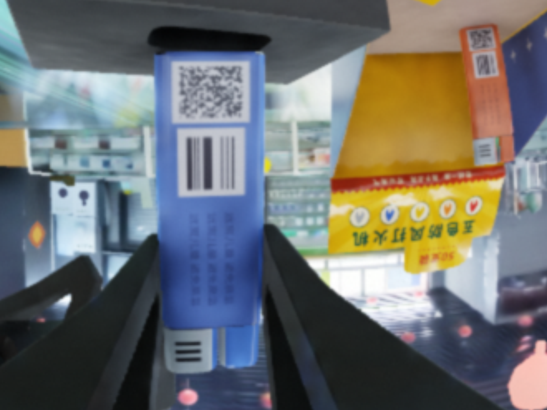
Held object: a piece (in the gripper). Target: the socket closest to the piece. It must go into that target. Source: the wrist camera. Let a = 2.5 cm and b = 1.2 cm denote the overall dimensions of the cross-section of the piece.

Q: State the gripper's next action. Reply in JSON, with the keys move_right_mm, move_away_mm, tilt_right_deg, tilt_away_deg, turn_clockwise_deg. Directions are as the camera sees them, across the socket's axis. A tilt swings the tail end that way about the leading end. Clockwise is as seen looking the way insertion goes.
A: {"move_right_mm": 0.0, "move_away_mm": 0.1, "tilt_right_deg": 0, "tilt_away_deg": -15, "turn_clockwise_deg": 11}
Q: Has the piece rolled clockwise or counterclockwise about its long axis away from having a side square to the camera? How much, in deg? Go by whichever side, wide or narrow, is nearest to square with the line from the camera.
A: 5° clockwise
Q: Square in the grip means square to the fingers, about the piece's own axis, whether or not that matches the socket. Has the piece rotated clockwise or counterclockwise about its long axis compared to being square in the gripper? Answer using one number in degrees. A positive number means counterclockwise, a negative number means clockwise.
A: -6
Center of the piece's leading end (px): (208, 52)
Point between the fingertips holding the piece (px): (212, 246)
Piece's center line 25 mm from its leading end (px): (209, 160)
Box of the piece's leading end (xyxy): [153, 51, 267, 53]
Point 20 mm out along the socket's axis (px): (209, 127)
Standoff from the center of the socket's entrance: 2.8 mm
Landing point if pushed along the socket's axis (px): (208, 41)
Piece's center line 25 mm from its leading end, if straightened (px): (209, 162)
